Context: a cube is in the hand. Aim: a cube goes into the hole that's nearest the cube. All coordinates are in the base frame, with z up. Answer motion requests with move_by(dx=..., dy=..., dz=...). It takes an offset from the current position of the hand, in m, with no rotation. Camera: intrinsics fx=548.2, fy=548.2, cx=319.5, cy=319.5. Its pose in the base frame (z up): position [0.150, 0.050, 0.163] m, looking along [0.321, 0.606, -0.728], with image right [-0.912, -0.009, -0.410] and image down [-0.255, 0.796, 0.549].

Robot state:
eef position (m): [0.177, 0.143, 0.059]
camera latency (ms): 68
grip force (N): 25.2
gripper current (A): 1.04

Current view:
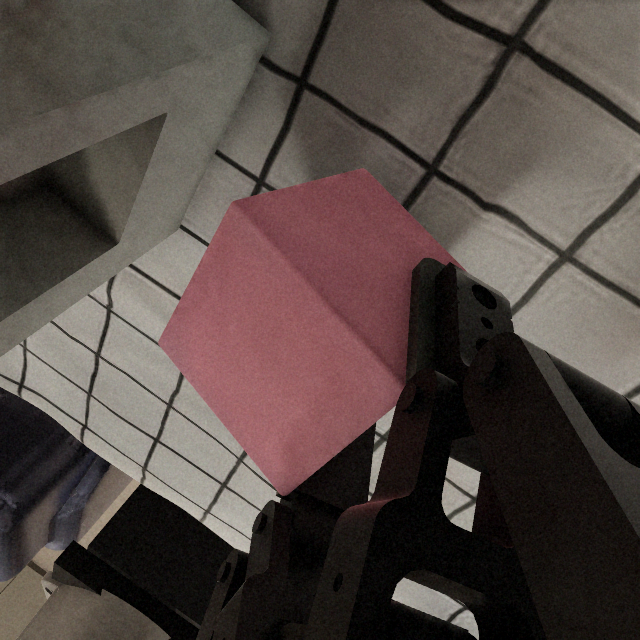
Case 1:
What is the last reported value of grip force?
25.2 N

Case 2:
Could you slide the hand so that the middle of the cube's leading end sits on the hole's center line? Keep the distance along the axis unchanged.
move_by(dx=0.009, dy=0.015, dz=0.017)
